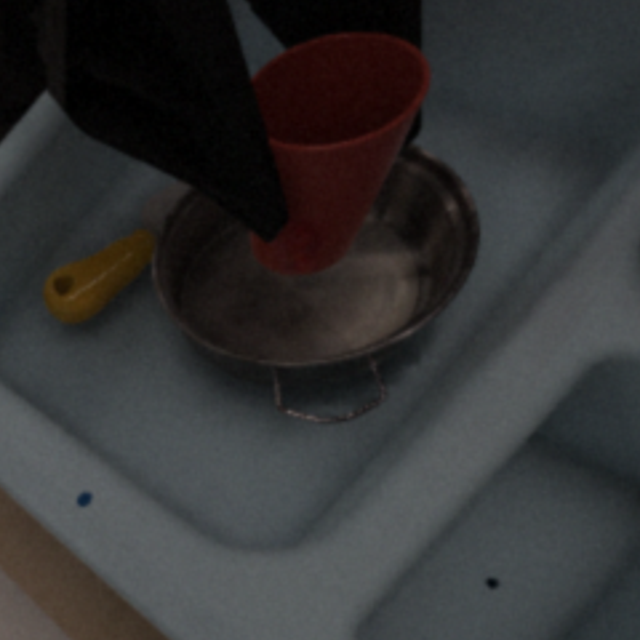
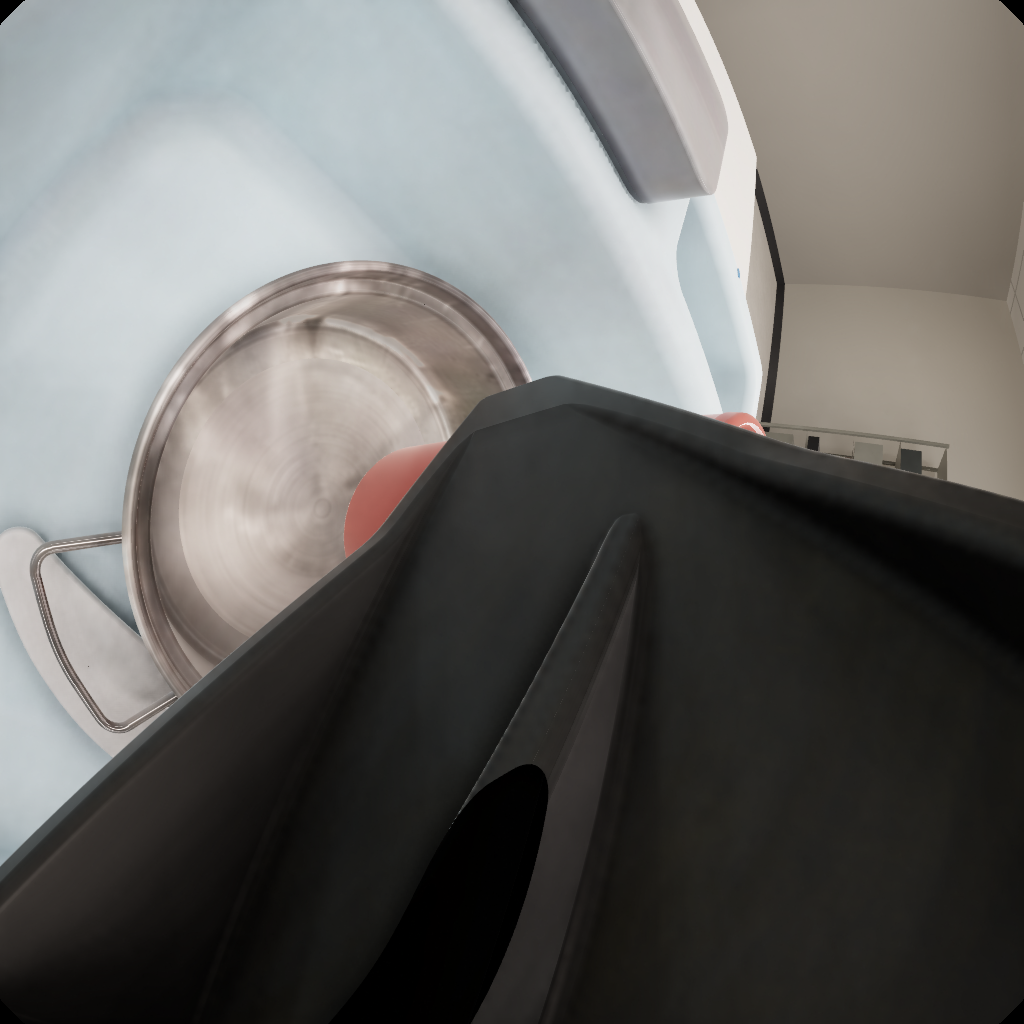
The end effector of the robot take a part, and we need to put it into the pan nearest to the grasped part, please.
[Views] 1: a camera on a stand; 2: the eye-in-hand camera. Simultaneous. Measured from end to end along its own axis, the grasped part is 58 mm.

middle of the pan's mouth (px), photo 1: [296, 241]
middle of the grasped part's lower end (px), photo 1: [299, 240]
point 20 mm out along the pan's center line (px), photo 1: [302, 202]
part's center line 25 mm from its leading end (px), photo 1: [310, 185]
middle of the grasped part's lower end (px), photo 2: [414, 529]
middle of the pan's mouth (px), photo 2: [397, 532]
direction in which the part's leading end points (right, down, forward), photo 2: [-0.74, -0.12, 0.66]
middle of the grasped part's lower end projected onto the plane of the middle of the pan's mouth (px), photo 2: [405, 527]
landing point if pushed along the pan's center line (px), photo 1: [299, 245]

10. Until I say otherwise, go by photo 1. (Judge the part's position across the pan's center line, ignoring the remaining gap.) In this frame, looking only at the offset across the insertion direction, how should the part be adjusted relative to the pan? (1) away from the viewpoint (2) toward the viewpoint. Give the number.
1

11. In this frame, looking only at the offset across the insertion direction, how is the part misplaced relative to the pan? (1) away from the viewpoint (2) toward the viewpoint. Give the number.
2

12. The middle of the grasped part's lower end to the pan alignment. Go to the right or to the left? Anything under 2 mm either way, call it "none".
none

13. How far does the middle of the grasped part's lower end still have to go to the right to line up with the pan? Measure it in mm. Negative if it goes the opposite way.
-0.9

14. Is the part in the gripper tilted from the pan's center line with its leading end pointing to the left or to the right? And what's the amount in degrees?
1° left

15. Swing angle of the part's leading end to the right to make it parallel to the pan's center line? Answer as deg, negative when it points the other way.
1
